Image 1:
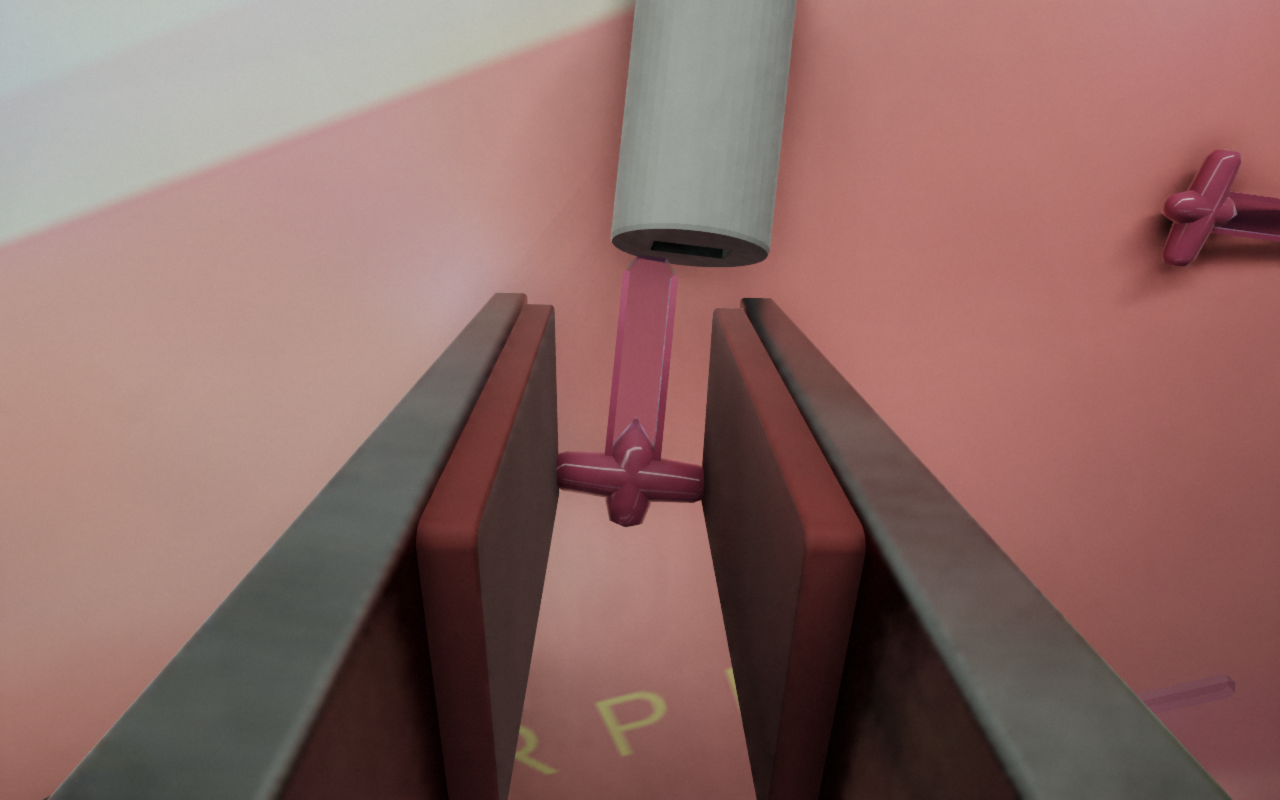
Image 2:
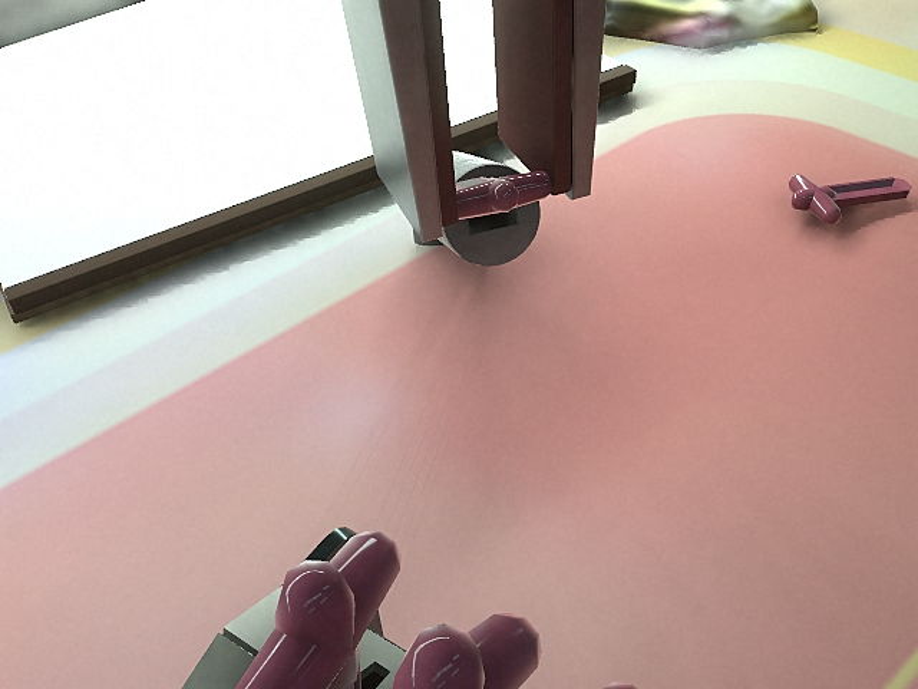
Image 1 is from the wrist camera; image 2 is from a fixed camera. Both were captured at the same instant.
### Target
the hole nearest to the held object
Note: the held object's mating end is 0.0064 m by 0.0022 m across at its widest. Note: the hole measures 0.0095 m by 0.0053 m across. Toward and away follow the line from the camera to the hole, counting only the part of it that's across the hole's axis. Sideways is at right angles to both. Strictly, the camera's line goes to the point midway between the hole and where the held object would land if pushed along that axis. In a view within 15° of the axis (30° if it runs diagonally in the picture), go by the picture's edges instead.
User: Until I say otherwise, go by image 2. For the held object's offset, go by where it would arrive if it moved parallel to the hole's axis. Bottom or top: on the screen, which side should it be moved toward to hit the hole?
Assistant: bottom

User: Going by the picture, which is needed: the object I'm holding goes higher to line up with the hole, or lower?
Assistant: lower

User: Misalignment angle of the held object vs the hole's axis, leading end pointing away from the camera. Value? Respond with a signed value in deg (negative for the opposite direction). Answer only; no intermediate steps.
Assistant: 1

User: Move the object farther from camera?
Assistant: Yes

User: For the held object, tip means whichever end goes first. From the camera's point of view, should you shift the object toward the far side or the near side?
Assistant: The far side

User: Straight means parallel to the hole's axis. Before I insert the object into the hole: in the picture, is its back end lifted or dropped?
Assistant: Lifted

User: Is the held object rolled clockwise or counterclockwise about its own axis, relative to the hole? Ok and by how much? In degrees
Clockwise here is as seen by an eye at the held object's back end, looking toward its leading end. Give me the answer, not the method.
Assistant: counterclockwise, 2°

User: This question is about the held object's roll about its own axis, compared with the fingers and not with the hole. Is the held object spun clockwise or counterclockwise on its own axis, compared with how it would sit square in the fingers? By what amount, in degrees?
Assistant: clockwise, 1°
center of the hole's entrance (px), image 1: (689,250)
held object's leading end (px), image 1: (652,258)
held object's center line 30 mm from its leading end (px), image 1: (626,516)
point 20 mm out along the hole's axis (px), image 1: (672,405)
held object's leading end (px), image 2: (464,186)
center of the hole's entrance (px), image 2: (492,215)
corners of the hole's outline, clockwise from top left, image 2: (466,207), (512,197), (517,224), (471,234)
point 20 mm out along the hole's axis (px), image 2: (520,230)
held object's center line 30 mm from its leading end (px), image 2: (506,197)
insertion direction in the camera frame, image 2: [-0.22, -0.26, 0.94]
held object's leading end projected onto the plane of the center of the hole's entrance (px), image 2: (460,184)
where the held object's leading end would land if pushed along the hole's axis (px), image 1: (654,231)

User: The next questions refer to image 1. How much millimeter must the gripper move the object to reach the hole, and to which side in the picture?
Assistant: 4.4 mm to the right

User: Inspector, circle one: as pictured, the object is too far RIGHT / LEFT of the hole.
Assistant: Left
